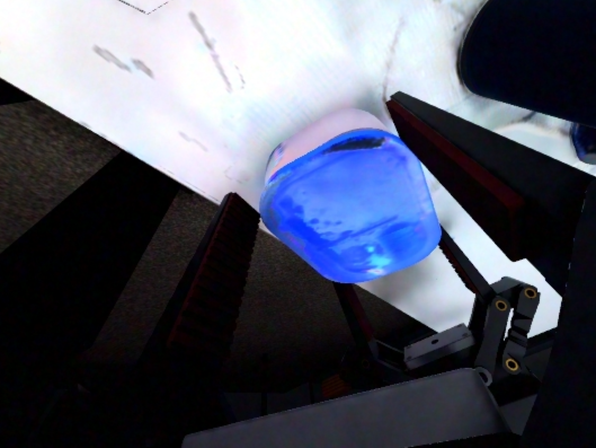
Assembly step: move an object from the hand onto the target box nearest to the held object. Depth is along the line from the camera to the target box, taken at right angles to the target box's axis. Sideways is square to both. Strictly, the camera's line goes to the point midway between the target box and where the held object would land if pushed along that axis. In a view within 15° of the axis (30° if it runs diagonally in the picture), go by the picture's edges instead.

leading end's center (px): (359, 224)
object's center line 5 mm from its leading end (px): (360, 230)
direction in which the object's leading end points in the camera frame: [-0.10, -0.61, 0.79]
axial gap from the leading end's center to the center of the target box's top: 0.56 cm
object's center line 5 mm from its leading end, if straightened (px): (361, 230)
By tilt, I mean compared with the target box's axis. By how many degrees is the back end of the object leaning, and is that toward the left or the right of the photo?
5.3°, toward the left.
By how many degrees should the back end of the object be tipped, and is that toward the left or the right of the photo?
5.3°, toward the right.
